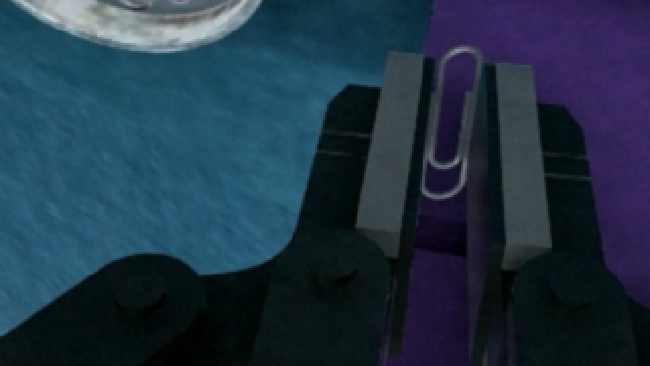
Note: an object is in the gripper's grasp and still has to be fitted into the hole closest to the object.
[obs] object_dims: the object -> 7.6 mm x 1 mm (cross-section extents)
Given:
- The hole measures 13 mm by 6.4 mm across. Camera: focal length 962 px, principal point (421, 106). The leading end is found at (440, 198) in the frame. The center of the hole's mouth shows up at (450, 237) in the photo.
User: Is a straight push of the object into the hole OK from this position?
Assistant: No. Tilt the object's back end 11 degrees toward the camera, pivoting on its leading end. Twist it 20 degrees clockwise, as seen from its back end. Move the object 2.4 mm right and 6.6 mm toward the camera. Then slide it straight in.

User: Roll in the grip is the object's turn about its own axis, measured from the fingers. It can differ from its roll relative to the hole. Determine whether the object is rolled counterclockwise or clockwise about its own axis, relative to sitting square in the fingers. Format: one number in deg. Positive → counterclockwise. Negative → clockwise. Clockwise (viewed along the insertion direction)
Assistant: 15

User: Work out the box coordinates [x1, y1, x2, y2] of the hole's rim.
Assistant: [405, 213, 494, 261]

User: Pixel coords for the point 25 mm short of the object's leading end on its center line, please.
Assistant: (457, 69)

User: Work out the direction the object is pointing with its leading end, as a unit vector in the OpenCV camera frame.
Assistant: [-0.09, 0.80, 0.59]

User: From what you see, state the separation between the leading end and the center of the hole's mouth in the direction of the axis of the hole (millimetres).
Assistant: 0.9 mm

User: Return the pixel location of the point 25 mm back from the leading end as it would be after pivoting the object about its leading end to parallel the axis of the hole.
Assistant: (454, 90)

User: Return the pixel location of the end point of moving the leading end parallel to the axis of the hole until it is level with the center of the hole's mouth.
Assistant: (439, 201)

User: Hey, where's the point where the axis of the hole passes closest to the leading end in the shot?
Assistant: (450, 233)
